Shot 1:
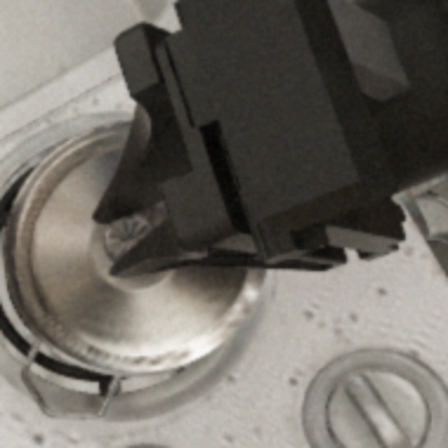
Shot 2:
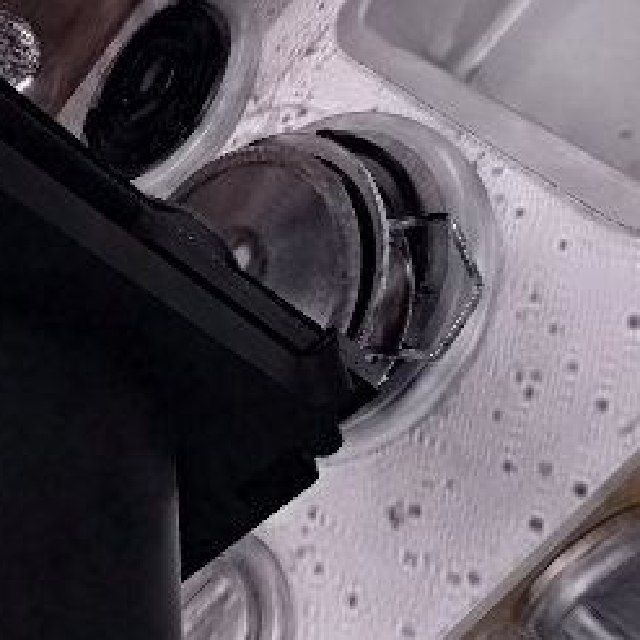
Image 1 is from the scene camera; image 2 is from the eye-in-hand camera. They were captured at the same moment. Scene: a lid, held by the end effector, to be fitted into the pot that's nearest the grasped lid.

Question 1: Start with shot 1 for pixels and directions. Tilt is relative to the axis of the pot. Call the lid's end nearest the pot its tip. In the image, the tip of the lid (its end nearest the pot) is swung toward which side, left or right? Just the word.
left
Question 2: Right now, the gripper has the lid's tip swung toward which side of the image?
Left
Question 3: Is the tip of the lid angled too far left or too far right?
Too far left
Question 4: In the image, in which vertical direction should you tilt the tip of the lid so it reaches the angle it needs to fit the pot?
Up
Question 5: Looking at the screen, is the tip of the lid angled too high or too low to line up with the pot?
Too low
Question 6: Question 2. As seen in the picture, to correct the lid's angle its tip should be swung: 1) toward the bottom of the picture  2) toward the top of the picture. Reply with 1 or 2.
2
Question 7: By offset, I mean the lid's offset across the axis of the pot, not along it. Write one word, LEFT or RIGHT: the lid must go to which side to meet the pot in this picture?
LEFT
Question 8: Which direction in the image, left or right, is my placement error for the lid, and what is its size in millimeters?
Right, 3.8 mm
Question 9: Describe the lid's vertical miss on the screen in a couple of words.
Too far down
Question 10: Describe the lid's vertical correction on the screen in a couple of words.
Move it up
